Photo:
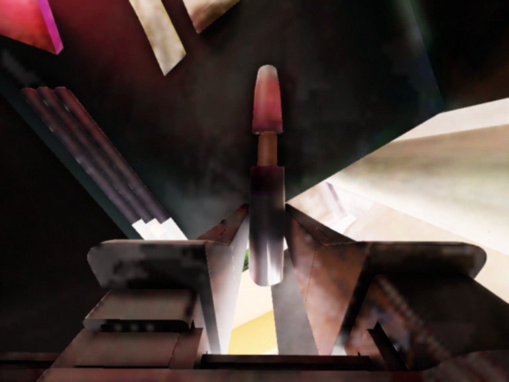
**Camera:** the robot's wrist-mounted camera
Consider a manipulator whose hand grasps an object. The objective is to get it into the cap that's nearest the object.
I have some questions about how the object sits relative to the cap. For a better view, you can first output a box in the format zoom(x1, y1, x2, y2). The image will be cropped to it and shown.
zoom(210, 110, 310, 210)
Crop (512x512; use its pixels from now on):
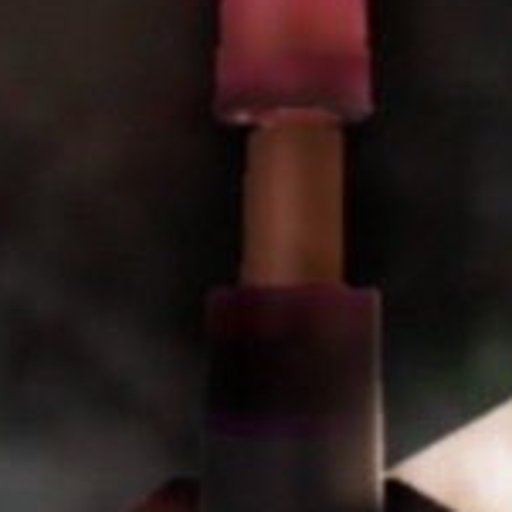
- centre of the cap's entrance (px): (292, 118)
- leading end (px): (294, 132)
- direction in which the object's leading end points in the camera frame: [0.01, -1.00, -0.08]
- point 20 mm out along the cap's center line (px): (291, 282)
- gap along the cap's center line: 1.8 mm
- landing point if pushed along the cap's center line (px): (294, 116)
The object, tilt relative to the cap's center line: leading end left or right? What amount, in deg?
0°
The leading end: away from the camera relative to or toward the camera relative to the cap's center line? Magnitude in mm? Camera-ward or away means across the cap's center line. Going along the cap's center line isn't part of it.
Hard to tell from this view: somewhere between 10.0 mm toward and 4.0 mm away. A closer look or another angle would help.
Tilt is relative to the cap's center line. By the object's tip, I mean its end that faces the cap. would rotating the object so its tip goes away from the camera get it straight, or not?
no
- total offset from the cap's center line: 1.7 mm
